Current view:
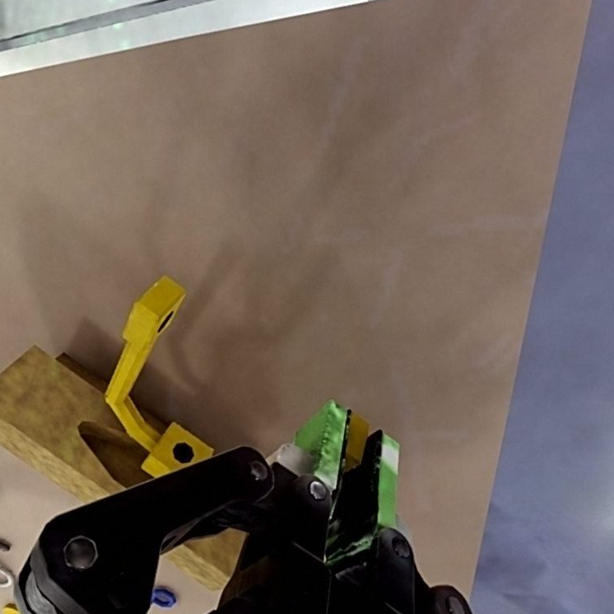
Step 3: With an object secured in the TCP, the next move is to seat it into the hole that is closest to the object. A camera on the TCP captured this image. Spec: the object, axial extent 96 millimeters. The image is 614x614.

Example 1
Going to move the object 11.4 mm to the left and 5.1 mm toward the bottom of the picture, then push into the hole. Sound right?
No. Tilt the object's back end 3 degrees toward the bottom of the picture, pivoting on its leading end. Then make that move, and guide it straight in.
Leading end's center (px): x=172, y=464
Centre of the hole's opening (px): x=148, y=472
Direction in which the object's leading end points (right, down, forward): [-0.43, 0.51, 0.74]
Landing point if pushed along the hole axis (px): x=170, y=466
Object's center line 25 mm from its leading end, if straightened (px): x=189, y=448
